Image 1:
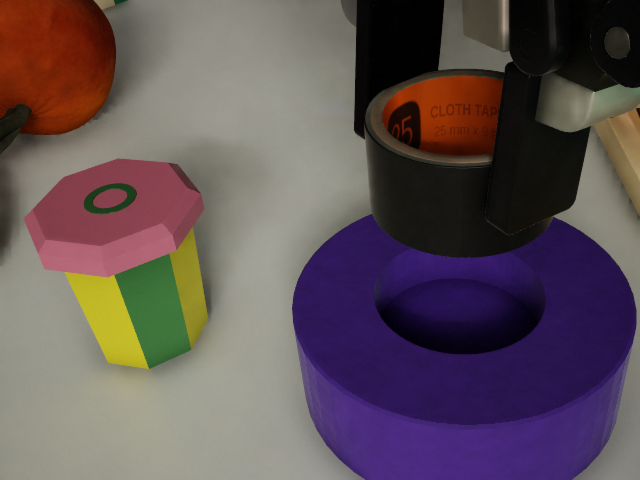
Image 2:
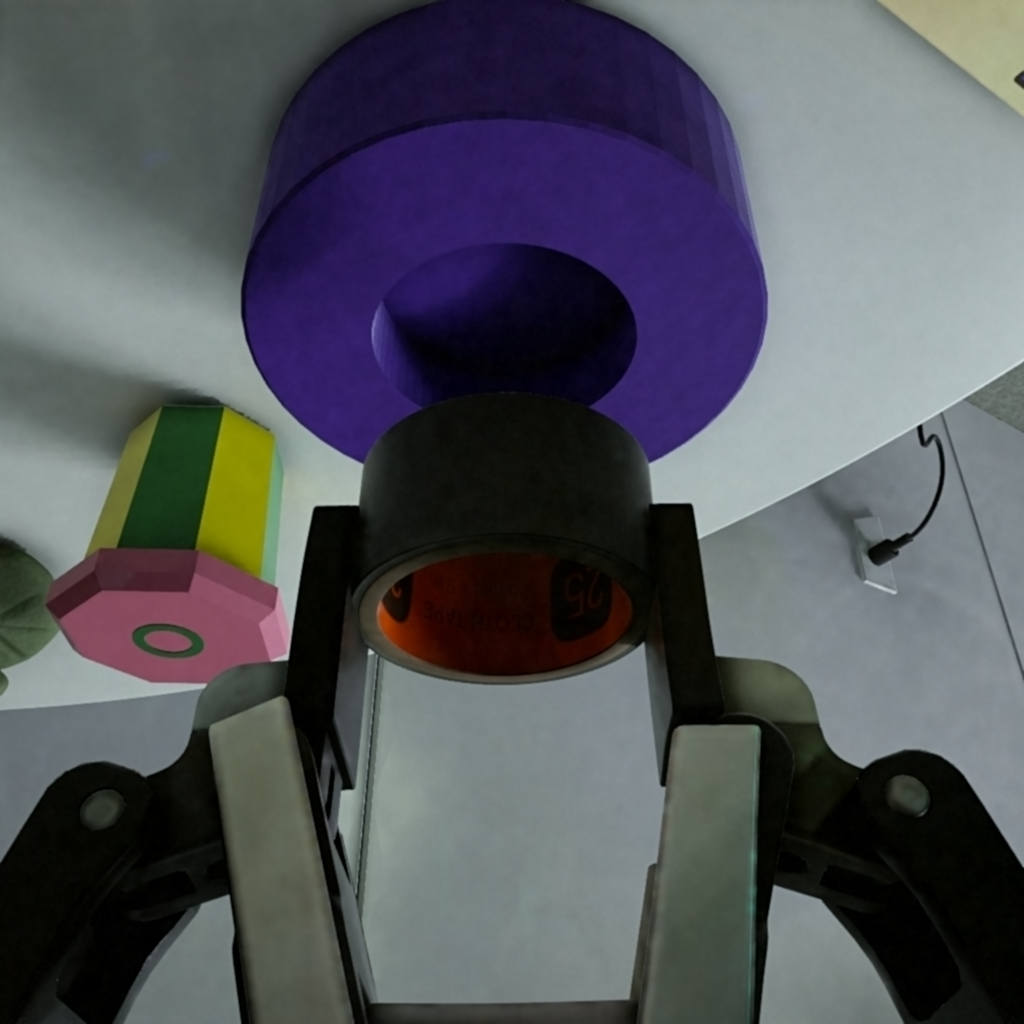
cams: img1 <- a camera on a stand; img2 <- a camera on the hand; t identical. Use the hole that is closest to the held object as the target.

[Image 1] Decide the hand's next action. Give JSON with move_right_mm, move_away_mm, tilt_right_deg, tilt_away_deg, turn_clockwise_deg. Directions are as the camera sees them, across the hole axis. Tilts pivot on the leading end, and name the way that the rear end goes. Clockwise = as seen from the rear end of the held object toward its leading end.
{"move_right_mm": -0.4, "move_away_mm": 0.2, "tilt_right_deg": 0, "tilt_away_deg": 1, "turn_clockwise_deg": 0}
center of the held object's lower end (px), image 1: (460, 200)
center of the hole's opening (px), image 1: (457, 292)
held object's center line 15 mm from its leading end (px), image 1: (461, 150)
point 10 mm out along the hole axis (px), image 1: (458, 265)
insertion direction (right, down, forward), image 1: [0.10, 0.79, 0.61]
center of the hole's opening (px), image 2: (504, 344)
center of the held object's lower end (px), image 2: (506, 483)
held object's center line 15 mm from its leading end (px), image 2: (506, 561)
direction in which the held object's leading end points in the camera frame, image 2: [-0.01, -0.82, 0.57]
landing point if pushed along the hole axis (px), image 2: (506, 344)
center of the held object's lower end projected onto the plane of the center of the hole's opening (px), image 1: (459, 293)
